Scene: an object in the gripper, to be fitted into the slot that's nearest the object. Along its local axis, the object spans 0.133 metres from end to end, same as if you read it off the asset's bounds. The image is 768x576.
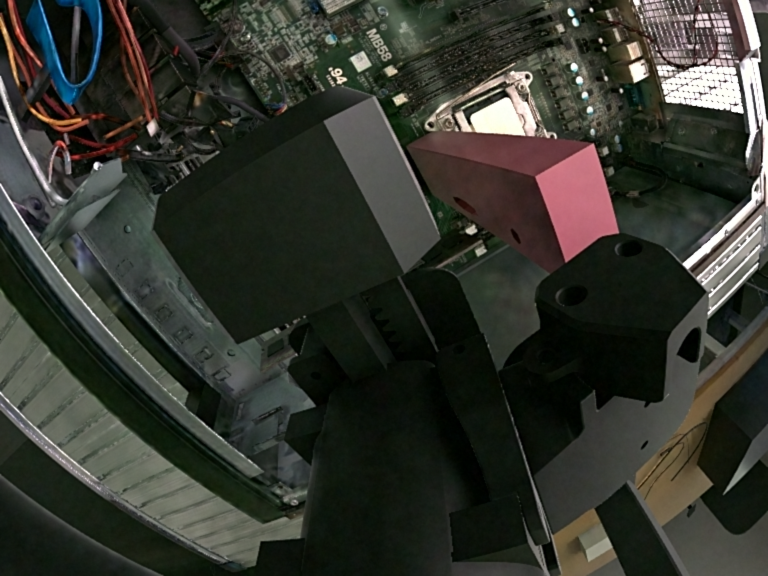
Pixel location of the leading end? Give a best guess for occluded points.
[468, 234]
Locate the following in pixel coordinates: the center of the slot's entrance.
[464, 205]
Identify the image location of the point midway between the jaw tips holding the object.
[400, 285]
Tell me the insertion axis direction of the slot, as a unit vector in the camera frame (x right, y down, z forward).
[0.86, -0.51, -0.08]
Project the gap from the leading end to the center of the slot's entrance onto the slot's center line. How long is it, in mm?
7 mm
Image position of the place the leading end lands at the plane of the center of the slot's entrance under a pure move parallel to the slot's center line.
[479, 227]
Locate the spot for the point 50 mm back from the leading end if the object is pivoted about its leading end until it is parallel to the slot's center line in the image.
[391, 280]
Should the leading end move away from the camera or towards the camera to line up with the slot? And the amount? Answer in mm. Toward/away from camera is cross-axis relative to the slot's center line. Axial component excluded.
Hard to tell from this view: somewhere between 3 mm towards and 9 mm away. A closer look or another angle would help.
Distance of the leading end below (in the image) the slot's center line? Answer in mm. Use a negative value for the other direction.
15
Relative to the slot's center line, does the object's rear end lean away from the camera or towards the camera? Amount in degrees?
towards, 8°
